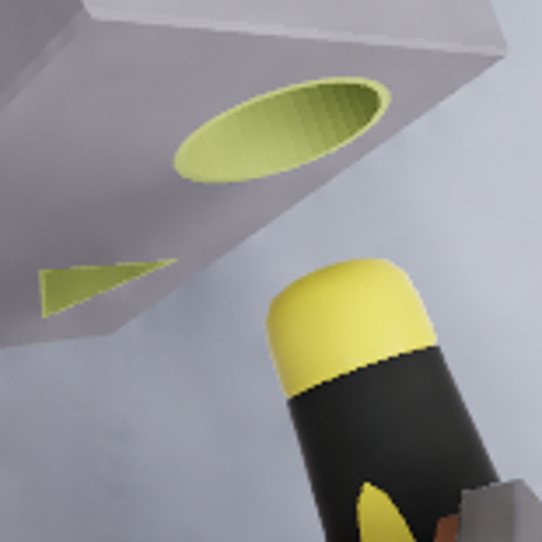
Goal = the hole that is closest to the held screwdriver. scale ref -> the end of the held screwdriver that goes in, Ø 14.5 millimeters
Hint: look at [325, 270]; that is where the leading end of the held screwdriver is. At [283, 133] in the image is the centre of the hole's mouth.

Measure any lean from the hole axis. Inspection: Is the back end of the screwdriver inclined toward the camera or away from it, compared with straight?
The back end is inclined 4° away from the camera.
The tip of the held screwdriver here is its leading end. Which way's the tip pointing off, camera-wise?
Toward the camera.
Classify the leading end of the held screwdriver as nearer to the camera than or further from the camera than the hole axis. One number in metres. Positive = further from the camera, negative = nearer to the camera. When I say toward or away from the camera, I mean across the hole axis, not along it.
0.0001
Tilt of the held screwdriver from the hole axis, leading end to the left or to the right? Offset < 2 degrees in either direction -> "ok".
ok
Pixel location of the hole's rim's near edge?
[270, 96]
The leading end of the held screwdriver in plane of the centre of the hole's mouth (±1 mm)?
no
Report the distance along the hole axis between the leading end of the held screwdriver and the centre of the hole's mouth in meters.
0.0125 m
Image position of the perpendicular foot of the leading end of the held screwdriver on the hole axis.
[332, 268]
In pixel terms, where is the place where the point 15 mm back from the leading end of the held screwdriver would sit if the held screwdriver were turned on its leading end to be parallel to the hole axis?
[385, 438]
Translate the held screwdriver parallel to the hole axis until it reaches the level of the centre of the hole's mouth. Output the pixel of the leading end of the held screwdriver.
[276, 135]
